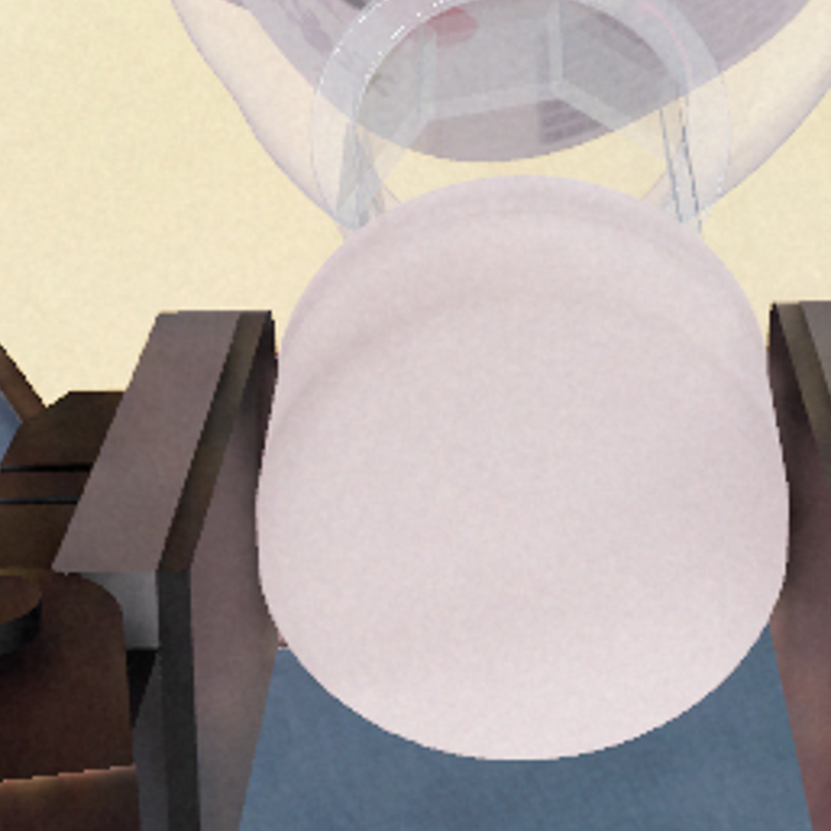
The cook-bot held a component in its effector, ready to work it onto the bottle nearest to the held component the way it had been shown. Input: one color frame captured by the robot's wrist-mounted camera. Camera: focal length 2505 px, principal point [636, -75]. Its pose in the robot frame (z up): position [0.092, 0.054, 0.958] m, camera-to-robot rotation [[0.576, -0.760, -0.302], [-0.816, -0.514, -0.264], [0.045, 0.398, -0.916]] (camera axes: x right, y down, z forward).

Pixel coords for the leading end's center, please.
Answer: [523, 395]

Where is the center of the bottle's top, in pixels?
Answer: [524, 245]

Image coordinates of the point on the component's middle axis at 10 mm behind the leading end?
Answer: [523, 482]

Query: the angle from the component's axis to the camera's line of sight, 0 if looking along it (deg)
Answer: 31

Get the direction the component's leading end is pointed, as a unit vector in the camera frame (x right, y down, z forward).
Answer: [-0.04, -0.36, 0.93]

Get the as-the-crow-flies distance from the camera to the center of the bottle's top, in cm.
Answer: 17.8 cm

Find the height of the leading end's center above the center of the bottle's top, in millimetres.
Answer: 16.3

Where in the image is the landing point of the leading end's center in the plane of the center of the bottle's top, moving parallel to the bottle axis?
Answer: [522, 264]

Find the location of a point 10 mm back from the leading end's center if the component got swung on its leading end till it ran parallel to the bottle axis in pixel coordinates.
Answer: [524, 488]

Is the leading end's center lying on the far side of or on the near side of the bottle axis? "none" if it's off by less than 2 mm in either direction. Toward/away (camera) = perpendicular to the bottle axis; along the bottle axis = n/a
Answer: none

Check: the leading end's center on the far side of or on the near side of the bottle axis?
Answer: Far side

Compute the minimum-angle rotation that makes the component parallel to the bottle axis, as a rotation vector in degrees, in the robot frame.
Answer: [2, -2, 0]

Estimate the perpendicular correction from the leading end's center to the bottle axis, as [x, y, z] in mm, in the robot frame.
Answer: [1.4, 0.7, 0.0]

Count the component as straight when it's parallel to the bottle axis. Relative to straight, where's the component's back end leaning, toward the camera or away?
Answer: It's leaning toward the camera.

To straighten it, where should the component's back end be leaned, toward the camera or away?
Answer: It should be leaned away from the camera.

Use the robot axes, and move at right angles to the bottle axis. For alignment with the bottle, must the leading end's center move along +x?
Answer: Yes

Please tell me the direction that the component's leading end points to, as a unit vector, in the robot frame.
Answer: [-0.04, -0.03, -1.00]
